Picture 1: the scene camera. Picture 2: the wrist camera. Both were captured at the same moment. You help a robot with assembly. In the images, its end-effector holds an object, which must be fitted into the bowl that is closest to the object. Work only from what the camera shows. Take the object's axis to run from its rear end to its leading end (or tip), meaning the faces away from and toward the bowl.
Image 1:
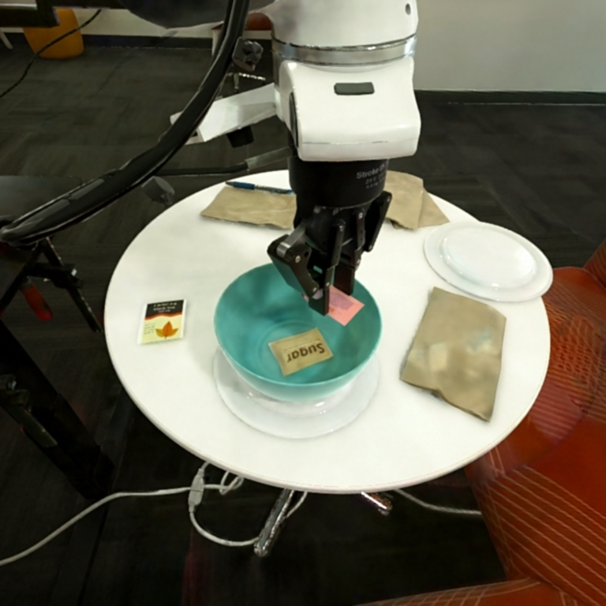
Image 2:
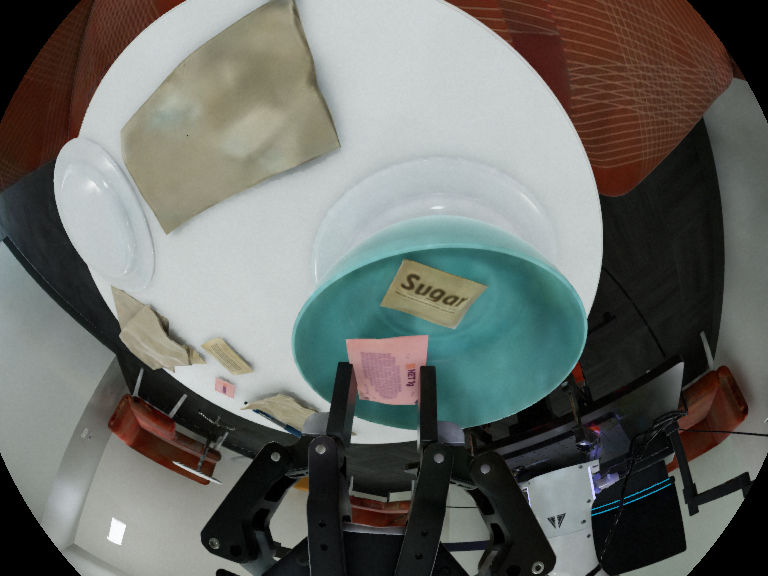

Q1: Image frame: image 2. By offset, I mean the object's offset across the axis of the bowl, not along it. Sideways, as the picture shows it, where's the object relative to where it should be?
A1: Too far left

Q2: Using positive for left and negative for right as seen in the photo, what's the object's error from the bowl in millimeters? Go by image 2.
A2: +25.6 mm

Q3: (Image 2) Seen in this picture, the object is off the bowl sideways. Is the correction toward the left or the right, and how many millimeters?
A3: Toward the right, 25.6 mm

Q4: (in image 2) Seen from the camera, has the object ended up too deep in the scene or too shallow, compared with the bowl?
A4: Too shallow
